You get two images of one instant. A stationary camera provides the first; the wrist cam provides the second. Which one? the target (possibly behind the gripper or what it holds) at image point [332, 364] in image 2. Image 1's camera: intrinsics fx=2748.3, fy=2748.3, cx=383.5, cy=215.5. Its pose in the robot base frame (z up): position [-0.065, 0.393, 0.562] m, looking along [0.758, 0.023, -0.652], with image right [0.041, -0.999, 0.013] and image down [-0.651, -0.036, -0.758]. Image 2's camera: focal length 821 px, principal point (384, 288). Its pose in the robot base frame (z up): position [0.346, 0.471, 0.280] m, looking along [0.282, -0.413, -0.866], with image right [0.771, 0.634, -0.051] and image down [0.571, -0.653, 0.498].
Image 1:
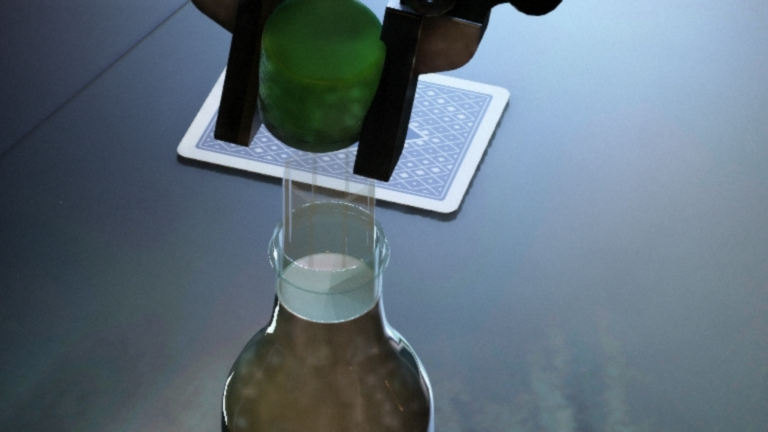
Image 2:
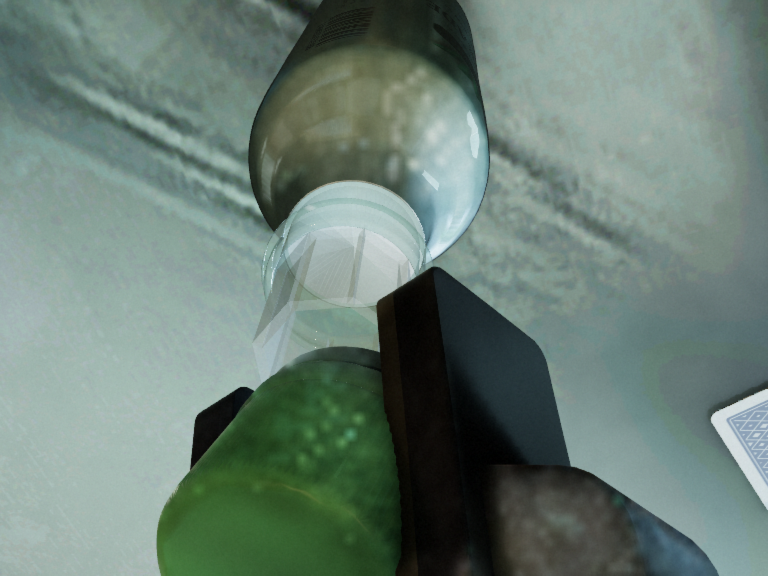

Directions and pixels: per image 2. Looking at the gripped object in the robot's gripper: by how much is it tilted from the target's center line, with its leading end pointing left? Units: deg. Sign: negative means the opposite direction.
-15
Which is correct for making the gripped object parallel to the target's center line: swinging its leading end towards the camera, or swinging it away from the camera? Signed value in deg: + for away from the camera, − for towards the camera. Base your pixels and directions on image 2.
-3
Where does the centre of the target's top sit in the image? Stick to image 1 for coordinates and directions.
(329, 172)
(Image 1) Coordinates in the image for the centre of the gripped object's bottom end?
(316, 104)
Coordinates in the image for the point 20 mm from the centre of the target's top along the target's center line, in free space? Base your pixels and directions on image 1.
(329, 97)
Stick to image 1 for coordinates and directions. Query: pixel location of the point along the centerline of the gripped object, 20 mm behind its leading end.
(323, 45)
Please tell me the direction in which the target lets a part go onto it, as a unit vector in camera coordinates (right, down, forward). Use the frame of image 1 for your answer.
[-0.01, 0.76, 0.65]
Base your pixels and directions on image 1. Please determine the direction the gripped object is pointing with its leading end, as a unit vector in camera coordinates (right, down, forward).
[-0.09, 0.56, 0.82]
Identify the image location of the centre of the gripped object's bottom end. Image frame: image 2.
(361, 444)
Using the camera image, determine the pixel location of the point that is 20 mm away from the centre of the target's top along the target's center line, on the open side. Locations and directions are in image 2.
(311, 474)
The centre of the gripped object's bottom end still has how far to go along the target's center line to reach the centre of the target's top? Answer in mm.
14.8 mm
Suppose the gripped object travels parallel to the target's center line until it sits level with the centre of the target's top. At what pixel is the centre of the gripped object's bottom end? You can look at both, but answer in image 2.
(370, 367)
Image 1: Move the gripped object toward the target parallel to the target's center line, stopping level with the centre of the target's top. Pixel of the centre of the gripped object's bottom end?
(317, 160)
